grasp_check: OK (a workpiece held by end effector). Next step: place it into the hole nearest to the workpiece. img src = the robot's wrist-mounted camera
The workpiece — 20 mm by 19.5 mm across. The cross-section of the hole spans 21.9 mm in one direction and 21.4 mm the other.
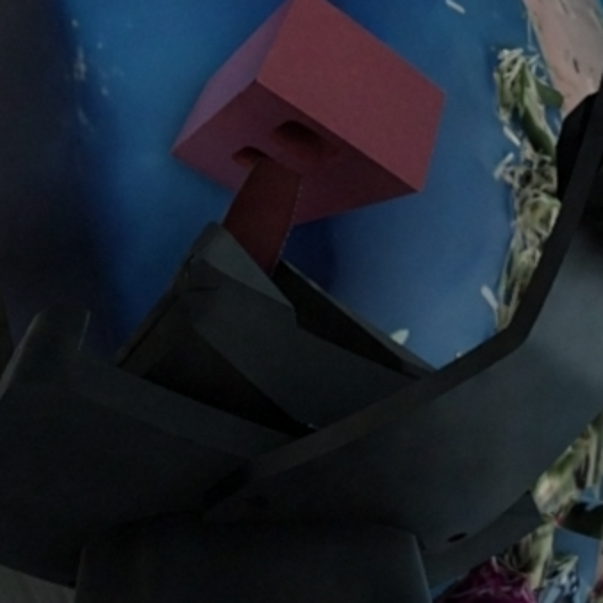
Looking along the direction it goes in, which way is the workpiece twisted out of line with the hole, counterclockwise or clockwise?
It's twisted 14° counterclockwise out of line.
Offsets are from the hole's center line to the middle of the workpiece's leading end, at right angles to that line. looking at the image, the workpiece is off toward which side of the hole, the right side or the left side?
the left side
